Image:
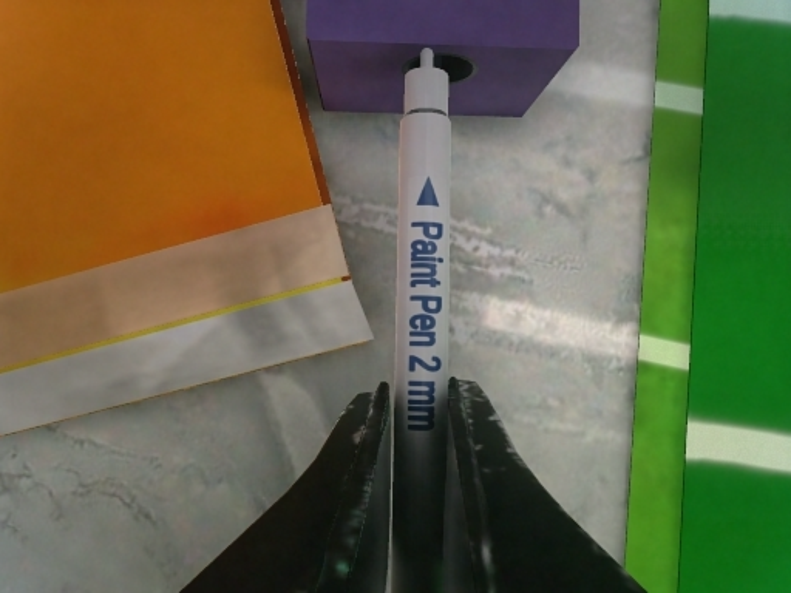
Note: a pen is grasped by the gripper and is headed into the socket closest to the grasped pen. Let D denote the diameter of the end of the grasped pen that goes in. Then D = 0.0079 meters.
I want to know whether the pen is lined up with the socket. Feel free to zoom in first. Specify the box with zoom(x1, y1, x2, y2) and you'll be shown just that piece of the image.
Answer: zoom(270, 0, 550, 280)
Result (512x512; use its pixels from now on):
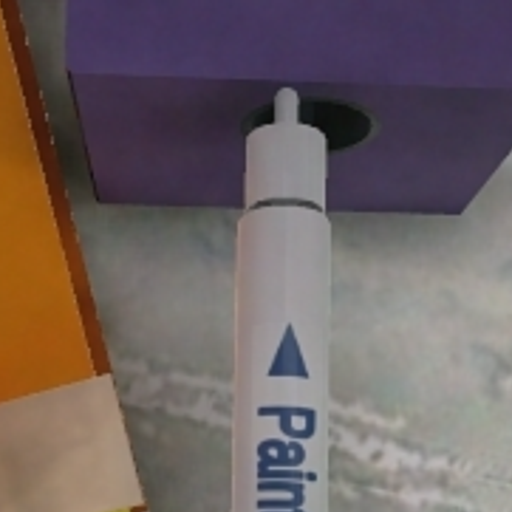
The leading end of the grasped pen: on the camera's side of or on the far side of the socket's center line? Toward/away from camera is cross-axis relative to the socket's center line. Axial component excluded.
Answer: Camera's side
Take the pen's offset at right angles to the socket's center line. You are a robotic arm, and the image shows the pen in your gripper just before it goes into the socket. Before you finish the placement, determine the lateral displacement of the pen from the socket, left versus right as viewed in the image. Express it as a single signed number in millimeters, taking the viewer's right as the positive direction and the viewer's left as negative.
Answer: -2.5 mm
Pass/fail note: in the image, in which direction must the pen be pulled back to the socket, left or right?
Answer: Right
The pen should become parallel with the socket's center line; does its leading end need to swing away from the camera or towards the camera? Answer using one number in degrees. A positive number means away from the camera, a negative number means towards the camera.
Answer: -5
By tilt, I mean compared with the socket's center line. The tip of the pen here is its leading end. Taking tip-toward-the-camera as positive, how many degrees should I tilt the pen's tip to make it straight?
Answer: 5 degrees
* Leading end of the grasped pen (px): (286, 89)
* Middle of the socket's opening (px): (310, 128)
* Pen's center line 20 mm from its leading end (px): (283, 282)
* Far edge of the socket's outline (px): (309, 152)
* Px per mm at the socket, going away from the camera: 3.7
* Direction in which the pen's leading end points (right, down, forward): [0.02, -0.99, 0.10]
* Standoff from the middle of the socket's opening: 0.9 mm
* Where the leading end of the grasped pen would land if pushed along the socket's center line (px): (287, 80)
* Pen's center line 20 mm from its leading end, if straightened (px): (284, 287)
